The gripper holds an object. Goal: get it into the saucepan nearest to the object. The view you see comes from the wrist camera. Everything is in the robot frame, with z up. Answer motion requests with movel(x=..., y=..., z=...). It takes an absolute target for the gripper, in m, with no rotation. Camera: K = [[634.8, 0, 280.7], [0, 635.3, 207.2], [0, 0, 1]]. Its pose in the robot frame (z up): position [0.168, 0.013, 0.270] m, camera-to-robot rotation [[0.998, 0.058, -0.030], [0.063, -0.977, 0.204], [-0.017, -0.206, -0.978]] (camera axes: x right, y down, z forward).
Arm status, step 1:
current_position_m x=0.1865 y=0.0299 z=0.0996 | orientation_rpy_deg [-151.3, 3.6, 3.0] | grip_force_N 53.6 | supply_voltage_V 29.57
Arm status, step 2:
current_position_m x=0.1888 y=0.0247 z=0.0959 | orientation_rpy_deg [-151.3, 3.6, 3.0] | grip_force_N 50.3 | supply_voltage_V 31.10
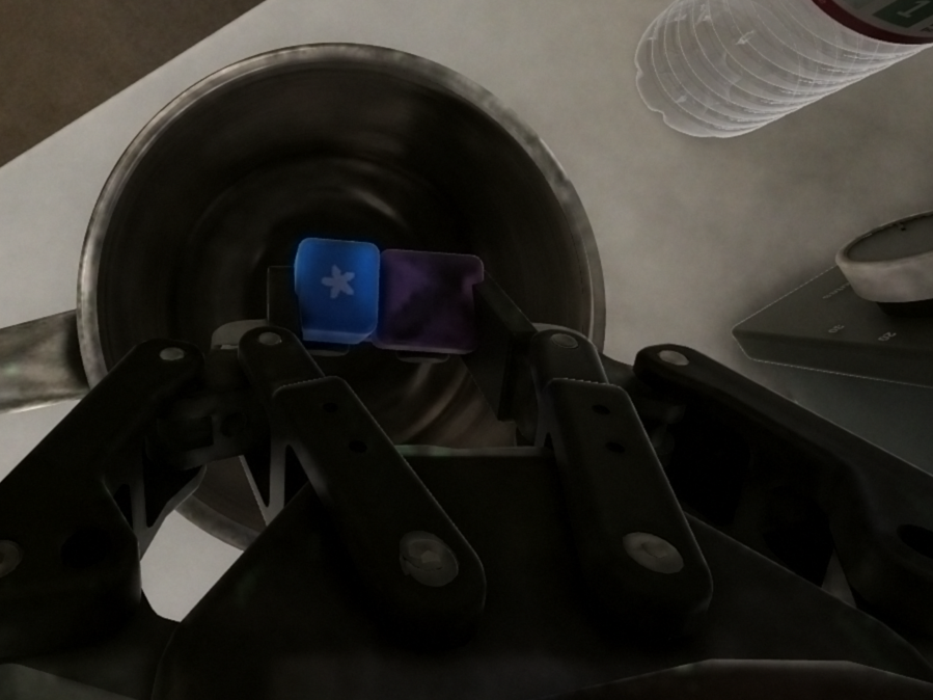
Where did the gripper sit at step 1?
x=0.1865 y=0.0299 z=0.0996

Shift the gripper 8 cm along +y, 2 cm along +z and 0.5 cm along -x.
movel(x=0.1838, y=0.1047, z=0.1159)
